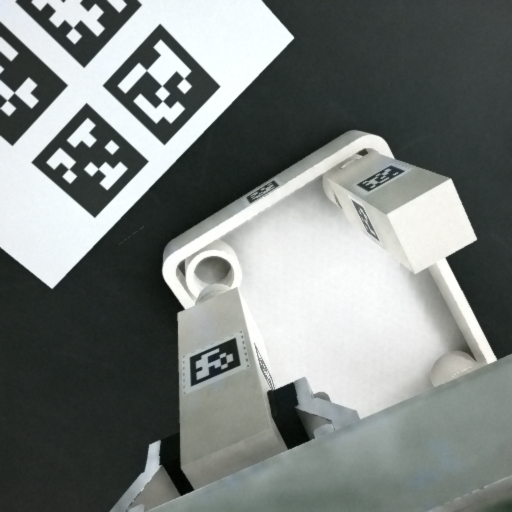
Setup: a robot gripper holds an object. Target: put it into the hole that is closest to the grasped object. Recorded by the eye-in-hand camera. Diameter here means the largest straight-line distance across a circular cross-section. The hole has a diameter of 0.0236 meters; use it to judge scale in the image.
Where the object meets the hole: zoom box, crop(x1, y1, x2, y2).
crop(110, 230, 300, 420)
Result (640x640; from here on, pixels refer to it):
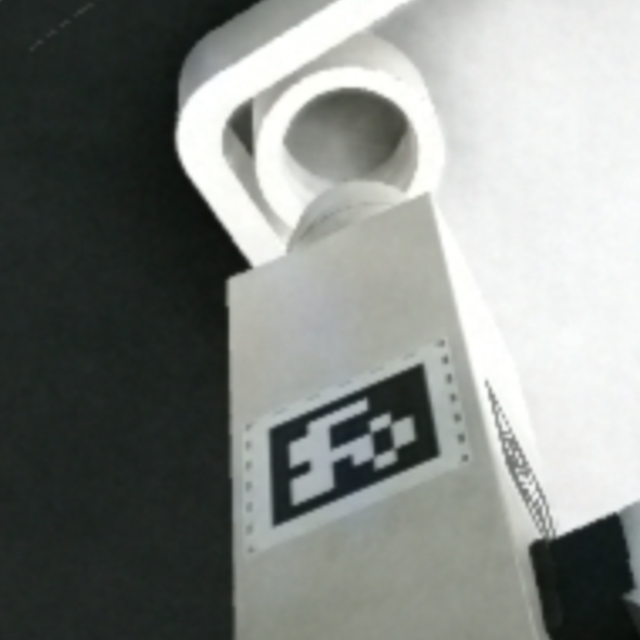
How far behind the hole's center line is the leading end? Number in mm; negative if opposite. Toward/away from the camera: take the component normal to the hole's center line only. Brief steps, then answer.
Leading end at x=360, y=238, hole at x=349, y=155
Gap along the axis ≈ 47.0 mm
Pushed straight in, it lands at x=341, y=141
Its miss has a component of 14.8 px toward the viewer
Scale that way ≈ 5.5 px/mm
Offset = 14.8 / 5.5 = 2.7 mm
Answer: -2.7
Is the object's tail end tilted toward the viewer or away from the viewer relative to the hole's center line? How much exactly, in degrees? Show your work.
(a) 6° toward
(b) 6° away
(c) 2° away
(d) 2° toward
Leading end at x=360, y=238
50 mm back along its center line: x=388, y=414
If it were straight, that would be at x=386, y=379
The difference has a component of 35.7 px away from the viewer
At about 7.22 px/mm, that's 35.7 / 7.22 = 4.9 mm
Its tail end leans asin(4.9 / 50) = 6° that way, so its leading end points toward the viewer
Answer: b
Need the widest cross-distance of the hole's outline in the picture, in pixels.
140
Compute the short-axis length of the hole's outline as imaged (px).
132
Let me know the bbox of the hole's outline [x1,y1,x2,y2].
[279, 88, 418, 220]
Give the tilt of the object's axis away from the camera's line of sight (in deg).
27
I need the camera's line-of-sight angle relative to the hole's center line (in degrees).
19
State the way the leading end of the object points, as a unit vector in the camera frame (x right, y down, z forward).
[-0.13, -0.38, 0.92]
